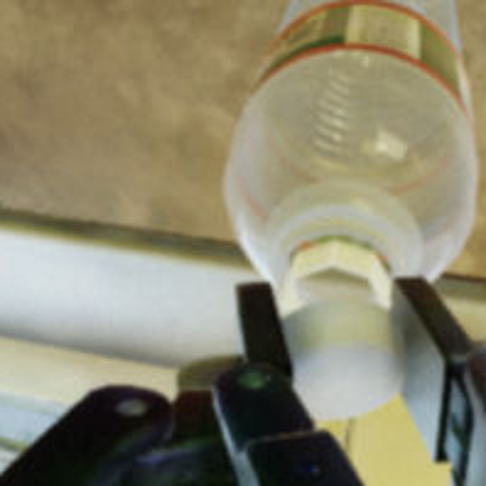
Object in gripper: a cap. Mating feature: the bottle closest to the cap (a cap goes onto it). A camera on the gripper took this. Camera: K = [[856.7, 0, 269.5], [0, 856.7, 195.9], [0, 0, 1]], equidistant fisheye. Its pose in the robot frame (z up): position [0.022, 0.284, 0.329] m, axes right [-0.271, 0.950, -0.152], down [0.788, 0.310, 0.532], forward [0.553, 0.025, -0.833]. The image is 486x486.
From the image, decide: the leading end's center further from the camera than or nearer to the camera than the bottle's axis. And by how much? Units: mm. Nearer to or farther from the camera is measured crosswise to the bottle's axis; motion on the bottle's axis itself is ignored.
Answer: further, 3.5 mm
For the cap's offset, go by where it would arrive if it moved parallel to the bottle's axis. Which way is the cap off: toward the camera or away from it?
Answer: Away from the camera, 3.5 mm.
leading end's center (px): [332, 342]
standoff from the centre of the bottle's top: 7.3 mm
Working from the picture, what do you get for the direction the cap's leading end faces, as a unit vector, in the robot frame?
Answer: [-0.12, -0.28, -0.95]
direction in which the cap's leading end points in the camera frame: [-0.09, -0.69, 0.72]
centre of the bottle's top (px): [334, 305]
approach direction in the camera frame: [0.15, -0.53, 0.83]
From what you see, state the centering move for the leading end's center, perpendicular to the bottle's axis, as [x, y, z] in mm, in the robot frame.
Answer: [-3.3, -1.4, 0.0]
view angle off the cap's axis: 54 degrees
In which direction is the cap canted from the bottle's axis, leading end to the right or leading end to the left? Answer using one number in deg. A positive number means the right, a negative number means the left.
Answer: -14
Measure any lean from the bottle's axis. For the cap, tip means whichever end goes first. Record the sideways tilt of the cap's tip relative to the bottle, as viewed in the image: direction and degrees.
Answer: Left, 14°
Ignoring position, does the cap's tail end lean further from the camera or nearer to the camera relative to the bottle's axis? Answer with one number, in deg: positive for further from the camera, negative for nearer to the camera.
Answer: 11
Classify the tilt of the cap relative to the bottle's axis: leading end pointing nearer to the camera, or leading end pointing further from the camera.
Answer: nearer
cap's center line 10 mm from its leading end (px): [339, 383]
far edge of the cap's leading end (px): [324, 381]
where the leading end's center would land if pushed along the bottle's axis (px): [336, 319]
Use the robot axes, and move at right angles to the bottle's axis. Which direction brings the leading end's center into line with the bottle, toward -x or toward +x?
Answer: -x
